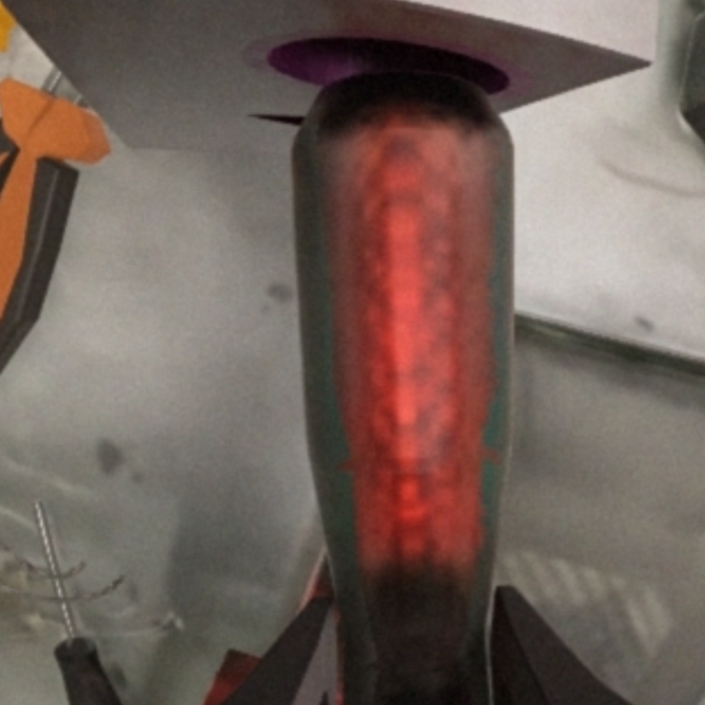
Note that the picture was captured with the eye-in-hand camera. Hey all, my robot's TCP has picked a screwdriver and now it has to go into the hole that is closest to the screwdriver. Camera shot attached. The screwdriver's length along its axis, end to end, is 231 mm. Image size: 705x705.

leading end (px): [398, 86]
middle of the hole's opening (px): [388, 71]
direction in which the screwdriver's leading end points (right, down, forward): [-0.06, -0.99, -0.13]
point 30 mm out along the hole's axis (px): [364, 285]
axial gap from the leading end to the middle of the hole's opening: 2.0 mm
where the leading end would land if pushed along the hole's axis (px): [400, 72]
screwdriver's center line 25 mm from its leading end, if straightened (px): [378, 264]

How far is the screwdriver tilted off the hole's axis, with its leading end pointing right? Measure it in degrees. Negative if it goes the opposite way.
-9

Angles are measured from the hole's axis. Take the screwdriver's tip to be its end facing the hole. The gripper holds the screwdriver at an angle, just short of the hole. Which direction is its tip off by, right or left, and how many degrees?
Left, 9 degrees

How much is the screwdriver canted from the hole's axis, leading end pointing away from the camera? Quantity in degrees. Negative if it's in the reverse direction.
4
